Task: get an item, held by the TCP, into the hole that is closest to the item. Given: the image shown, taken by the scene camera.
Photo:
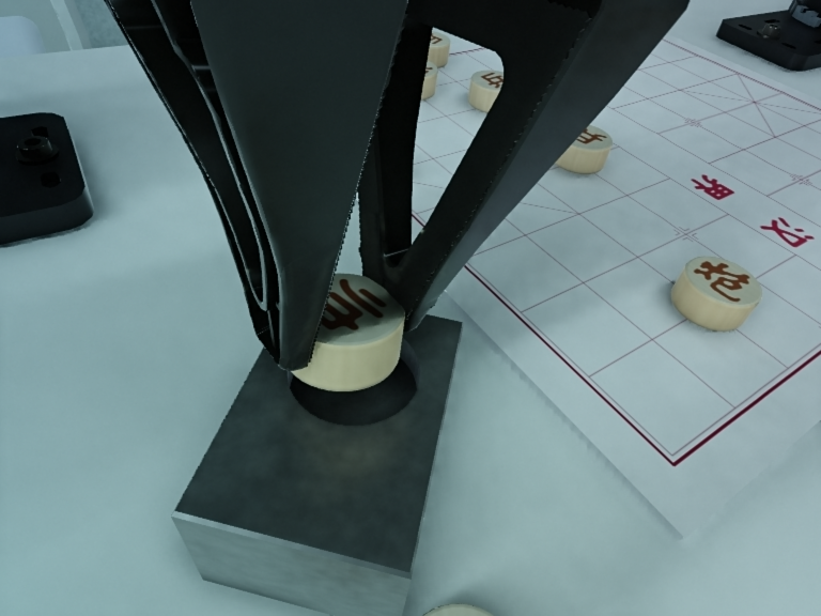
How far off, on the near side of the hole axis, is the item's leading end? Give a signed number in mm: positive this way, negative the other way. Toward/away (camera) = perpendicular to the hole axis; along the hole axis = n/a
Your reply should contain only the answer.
-0.4

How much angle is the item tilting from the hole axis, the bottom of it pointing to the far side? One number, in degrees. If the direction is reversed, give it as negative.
-9

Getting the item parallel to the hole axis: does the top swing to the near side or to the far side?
Near side

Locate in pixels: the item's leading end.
[341, 352]

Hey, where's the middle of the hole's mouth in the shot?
[354, 368]

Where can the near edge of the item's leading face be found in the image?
[340, 394]

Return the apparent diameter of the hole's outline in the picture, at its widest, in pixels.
133

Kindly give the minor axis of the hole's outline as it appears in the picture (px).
104

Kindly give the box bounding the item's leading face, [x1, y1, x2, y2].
[282, 317, 399, 393]

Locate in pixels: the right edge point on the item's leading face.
[399, 354]

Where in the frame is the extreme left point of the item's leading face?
[282, 350]

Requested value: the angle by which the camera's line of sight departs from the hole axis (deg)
38

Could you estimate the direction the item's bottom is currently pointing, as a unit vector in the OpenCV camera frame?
[-0.11, 0.80, 0.59]

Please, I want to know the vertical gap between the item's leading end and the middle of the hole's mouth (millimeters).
5.1

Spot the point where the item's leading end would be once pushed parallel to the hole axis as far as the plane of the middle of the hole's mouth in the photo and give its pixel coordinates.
[341, 367]

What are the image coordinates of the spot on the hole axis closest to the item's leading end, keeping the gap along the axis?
[355, 354]

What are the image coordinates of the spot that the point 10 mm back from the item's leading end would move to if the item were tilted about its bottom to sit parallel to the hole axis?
[341, 320]
